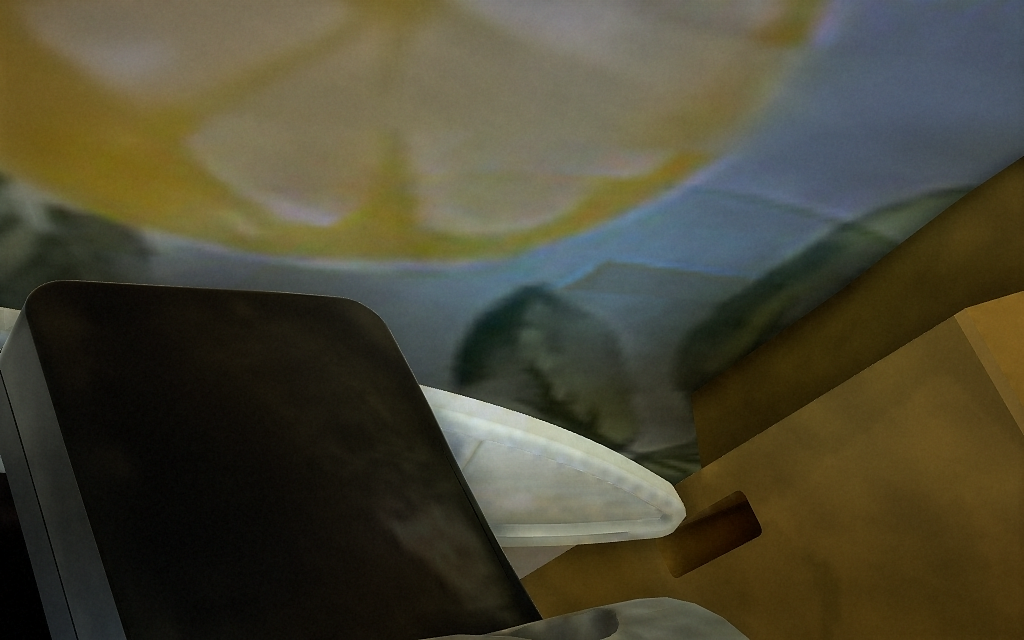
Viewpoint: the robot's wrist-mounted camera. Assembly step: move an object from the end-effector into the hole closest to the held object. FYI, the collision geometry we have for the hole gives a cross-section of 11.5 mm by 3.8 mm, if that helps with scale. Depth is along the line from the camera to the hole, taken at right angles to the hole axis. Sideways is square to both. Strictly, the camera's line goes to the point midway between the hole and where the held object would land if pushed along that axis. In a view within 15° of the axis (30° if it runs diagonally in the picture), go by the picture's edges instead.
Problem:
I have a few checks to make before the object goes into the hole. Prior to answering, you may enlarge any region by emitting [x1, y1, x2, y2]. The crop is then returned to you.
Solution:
[440, 190, 890, 640]
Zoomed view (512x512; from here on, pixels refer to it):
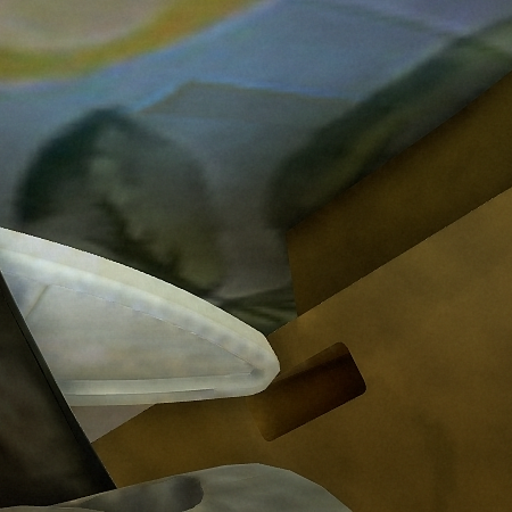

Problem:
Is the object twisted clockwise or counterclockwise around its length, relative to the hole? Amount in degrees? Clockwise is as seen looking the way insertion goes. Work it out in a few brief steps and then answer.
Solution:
Across its leading end, its midline runs from (251, 386) to (283, 346)
Matched to the hole, that would run from (248, 376) to (286, 356)
So it's rolled about 23° counterclockwise
Answer: counterclockwise, 23°

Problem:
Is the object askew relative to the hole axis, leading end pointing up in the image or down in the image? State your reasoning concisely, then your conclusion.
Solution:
Leading end at (267, 366)
10 mm back along its center line: (153, 346)
If it were straight, that would be at (161, 407)
The difference has a component of 59.4 px up in the image
At about 15.76 px/mm, that's 59.4 / 15.76 = 3.8 mm
Its rear end leans asin(3.8 / 10) = 22° that way, so its leading end points down in the image
Answer: down
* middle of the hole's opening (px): (303, 393)
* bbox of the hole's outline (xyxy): [242, 339, 369, 444]
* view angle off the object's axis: 48°
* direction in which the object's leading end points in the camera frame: [0.81, 0.21, 0.55]
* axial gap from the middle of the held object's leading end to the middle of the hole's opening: 2.8 mm
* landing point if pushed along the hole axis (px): (294, 355)
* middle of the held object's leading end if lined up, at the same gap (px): (275, 405)
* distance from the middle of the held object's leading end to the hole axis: 2.7 mm
